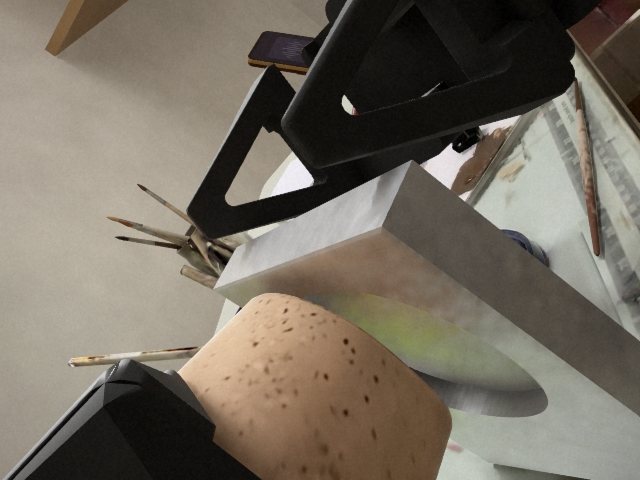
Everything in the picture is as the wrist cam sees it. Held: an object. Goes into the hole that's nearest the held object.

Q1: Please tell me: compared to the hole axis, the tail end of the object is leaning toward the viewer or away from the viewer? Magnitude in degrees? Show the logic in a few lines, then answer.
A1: If it were straight, the object would be seen about 75° from end-on
It's seen about 74° from end-on
Its tail end leans 75 - 74 = 1° toward the viewer, so its leading end points away from the viewer
So: 1° toward

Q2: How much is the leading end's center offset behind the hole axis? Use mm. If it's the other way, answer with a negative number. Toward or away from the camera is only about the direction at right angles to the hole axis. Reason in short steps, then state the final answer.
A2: Leading end at [347, 362], hole at [413, 359]
Gap along the axis ≈ 9.8 mm
Pushed straight in, it lands at [358, 336]
Its miss has a component of 1.1 px away from the viewer
Scale that way ≈ 0.9 px/mm
Offset = 1.1 / 0.9 = 1.2 mm
So: 1.2

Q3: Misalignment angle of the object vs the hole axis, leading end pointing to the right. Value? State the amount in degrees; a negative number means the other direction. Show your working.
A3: Leading end at [347, 362]
30 mm back along its center line: [298, 440]
If it were straight, that would be at [309, 447]
The difference has a component of 12.9 px to the left
At about 3.19 px/mm, that's 12.9 / 3.19 = 4.0 mm
Its tail end leans asin(4.0 / 30) = 8° that way, so its leading end points to the right
So: 8

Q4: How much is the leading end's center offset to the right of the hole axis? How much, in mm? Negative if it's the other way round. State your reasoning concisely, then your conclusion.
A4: Leading end at [347, 362], hole at [413, 359]
Gap along the axis ≈ 9.8 mm
Pushed straight in, it lands at [358, 336]
Its miss has a component of 59.3 px to the left
Scale that way ≈ 3.0 px/mm
Offset = 59.3 / 3.0 = 19.8 mm
So: -19.8

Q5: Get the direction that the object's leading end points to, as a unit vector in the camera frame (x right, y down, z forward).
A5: [0.53, -0.74, 0.41]
